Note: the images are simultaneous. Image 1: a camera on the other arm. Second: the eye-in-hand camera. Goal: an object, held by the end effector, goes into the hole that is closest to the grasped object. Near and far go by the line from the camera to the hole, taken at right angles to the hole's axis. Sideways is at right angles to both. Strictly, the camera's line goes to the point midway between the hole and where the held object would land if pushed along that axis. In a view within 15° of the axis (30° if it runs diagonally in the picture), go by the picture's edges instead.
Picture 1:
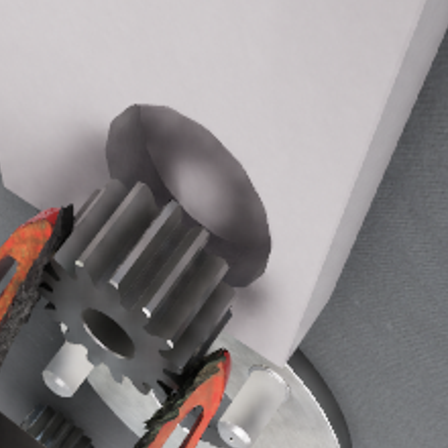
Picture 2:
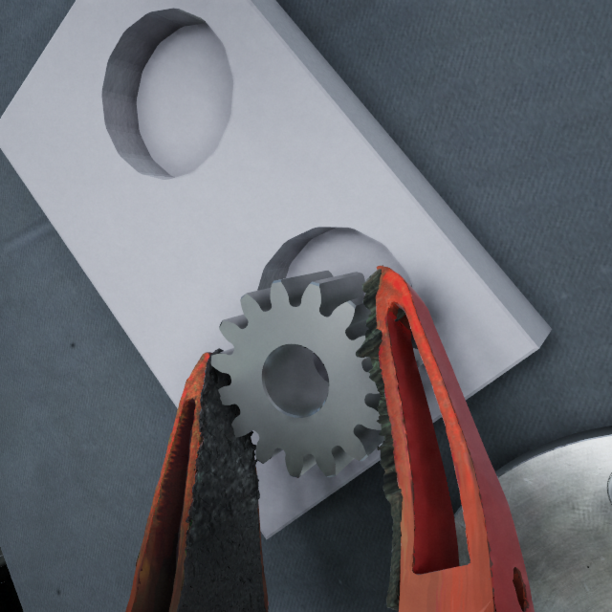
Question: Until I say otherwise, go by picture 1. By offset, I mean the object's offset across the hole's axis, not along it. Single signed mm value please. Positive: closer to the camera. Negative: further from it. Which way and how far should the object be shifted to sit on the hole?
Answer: 10.0
